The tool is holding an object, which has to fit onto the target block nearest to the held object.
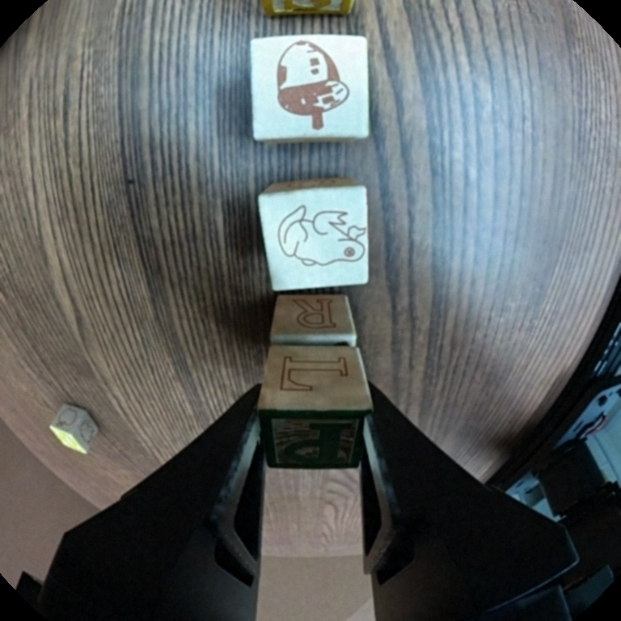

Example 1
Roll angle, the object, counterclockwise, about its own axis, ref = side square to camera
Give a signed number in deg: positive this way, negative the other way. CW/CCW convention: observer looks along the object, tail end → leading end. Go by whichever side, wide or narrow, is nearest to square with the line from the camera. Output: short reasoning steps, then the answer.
Across its leading end, its midline runs from (272, 377) to (354, 378)
Square to the camera, that would run from (272, 378) to (354, 377)
So it's rolled about 2° clockwise
So: -2
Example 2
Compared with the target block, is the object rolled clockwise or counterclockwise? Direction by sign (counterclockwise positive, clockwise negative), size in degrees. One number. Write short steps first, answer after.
Across its leading end, its midline runs from (272, 377) to (354, 378)
Matched to the target block, that would run from (272, 378) to (354, 377)
So it's rolled about 1° clockwise
So: -1
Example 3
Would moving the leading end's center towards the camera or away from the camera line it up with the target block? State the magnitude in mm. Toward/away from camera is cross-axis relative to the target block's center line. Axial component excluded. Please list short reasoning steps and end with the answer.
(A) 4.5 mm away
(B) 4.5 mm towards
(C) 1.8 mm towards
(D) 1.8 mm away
Leading end at (313, 378), target block at (313, 368)
Gap along the axis ≈ 3.2 mm
Pushed straight on, it lands at (313, 372)
Its miss has a component of 3.5 px away from the camera
Scale that way ≈ 1.93 px/mm
Offset = 3.5 / 1.93 = 1.8 mm
So: C
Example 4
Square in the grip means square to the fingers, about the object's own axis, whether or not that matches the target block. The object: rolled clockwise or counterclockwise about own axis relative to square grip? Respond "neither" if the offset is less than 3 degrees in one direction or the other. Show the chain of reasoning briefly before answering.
Across its leading end, its midline runs from (272, 377) to (354, 378)
Square in the fingers, that would run from (272, 378) to (354, 377)
So it's rolled about 2° clockwise
So: neither
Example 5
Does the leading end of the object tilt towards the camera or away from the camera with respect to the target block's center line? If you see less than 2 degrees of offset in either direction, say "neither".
away
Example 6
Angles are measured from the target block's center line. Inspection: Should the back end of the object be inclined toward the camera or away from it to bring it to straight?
The back end should be inclined 5° away from the camera.
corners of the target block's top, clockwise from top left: (268, 336), (357, 335), (349, 394), (275, 394)
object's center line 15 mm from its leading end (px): (314, 408)
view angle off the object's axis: 41 degrees
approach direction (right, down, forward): [0.00, -0.53, 0.85]
